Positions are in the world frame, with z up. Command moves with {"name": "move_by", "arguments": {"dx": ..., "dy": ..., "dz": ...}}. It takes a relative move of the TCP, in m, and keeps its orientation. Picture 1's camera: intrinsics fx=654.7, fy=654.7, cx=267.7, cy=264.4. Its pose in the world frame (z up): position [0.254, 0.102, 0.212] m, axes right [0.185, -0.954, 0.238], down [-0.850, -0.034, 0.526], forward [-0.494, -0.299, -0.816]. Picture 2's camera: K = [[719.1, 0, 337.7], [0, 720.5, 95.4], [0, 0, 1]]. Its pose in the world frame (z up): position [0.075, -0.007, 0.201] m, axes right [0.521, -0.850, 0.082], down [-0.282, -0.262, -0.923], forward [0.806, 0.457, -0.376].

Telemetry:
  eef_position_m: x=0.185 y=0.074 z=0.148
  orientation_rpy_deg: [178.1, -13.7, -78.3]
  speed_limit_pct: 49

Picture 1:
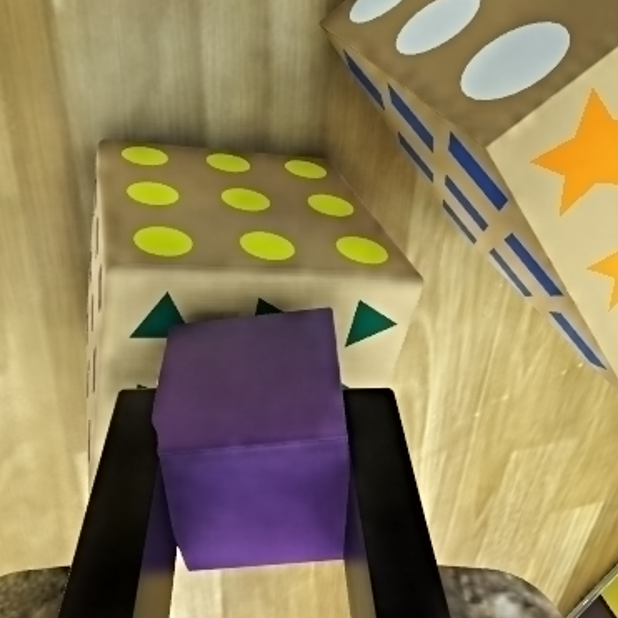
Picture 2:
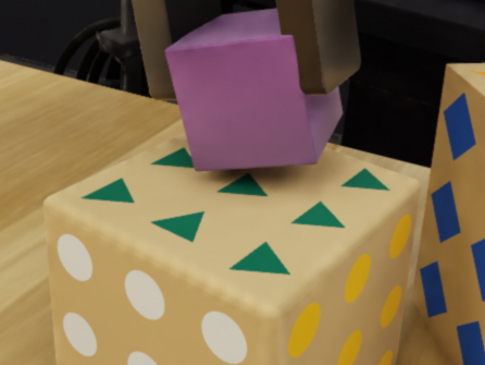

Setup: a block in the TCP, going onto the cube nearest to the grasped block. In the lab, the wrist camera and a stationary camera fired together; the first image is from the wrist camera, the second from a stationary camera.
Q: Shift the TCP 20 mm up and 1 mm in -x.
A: {"name": "move_by", "arguments": {"dx": -0.001, "dy": 0.000, "dz": 0.020}}
